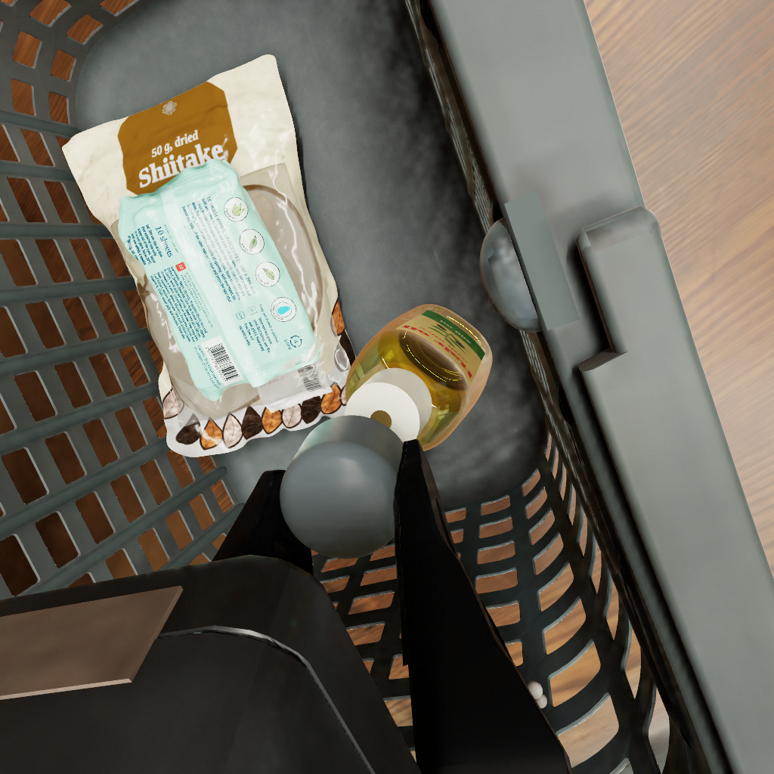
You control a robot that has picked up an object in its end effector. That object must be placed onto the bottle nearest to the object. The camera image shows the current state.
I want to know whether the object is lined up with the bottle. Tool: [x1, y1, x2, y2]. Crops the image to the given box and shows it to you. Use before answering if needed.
[220, 300, 440, 520]
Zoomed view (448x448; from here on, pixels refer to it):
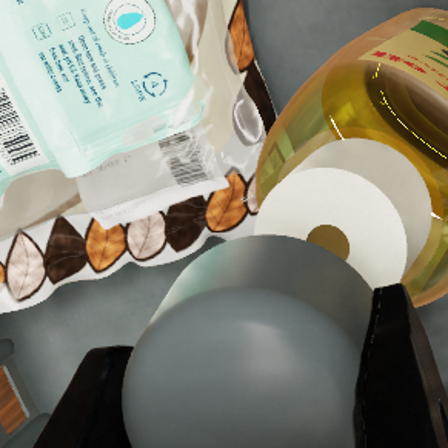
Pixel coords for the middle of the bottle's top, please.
(327, 246)
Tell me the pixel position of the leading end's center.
(274, 344)
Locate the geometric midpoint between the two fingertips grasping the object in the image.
(256, 341)
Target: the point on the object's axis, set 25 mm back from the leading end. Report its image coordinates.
(240, 430)
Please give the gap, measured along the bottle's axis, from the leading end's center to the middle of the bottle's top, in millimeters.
33.3 mm
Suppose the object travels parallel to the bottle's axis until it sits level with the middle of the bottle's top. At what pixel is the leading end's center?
(334, 270)
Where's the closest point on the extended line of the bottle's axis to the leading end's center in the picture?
(265, 316)
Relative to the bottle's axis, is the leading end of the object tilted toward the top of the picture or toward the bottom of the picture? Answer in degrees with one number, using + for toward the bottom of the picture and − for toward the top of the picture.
-1
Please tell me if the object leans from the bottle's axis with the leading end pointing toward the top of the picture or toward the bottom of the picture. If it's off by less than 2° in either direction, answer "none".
none
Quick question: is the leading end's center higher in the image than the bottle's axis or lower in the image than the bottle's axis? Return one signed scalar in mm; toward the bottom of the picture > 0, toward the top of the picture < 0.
4.3
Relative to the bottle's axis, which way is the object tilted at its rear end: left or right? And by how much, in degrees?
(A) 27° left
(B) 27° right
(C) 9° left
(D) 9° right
D
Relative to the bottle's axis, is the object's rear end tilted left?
no
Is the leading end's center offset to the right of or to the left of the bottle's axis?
right
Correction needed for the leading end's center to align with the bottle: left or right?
left
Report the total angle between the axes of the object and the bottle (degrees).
9°
